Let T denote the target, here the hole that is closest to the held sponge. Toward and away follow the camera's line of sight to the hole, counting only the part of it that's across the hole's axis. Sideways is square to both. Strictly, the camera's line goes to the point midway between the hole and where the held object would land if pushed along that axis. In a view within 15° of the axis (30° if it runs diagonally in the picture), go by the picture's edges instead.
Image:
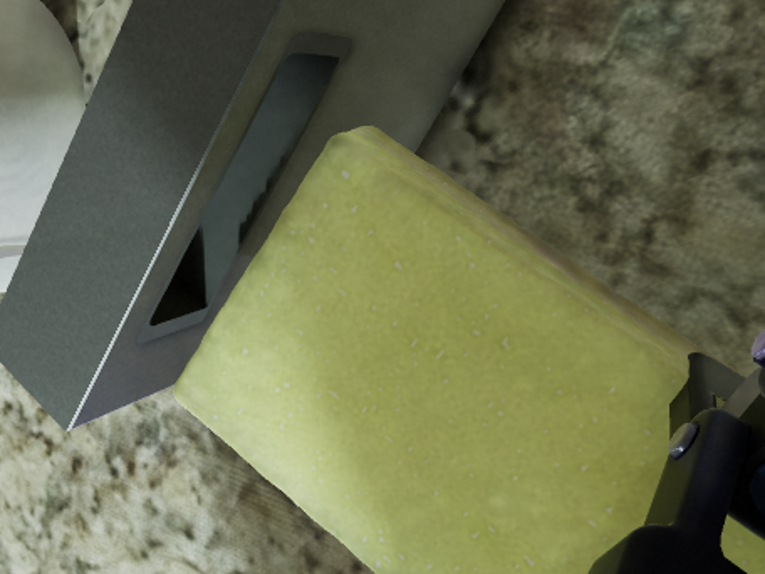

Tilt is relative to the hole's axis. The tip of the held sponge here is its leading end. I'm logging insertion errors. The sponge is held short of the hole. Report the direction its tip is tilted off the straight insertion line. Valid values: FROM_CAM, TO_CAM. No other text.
TO_CAM

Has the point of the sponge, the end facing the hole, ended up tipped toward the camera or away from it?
Toward the camera

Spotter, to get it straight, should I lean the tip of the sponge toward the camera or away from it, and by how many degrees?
Away from the camera, 8.6°

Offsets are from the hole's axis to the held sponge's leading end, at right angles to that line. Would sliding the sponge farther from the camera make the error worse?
No

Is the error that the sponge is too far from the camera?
No

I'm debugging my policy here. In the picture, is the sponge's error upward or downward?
Downward

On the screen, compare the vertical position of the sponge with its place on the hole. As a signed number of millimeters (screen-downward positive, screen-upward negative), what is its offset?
+8 mm
